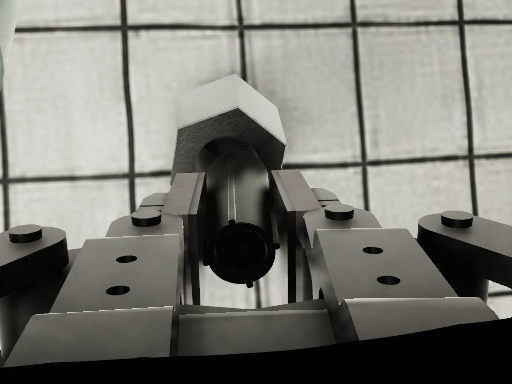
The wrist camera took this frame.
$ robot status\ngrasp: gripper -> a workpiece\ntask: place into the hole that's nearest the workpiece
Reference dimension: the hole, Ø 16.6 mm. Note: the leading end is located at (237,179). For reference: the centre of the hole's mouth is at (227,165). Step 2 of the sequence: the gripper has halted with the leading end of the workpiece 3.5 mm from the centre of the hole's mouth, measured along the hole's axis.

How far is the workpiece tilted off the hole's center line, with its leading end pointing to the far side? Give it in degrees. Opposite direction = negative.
+5
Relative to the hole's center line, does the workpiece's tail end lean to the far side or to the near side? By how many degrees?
near side, 5°
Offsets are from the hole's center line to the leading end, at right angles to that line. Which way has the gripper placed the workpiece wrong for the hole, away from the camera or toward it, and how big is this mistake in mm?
Away from the camera, 2 mm.
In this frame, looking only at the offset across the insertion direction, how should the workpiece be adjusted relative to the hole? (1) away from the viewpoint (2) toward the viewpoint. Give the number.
2
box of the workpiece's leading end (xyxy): [206, 150, 267, 207]
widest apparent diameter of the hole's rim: 64 px
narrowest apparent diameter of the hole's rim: 58 px
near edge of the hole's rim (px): (226,136)
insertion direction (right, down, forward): [-0.06, -0.45, 0.89]
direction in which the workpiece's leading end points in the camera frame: [-0.05, -0.37, 0.93]
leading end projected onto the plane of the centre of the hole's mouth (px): (237,173)
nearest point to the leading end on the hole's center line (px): (227,171)
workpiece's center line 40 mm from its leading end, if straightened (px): (243,265)
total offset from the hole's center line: 3 mm
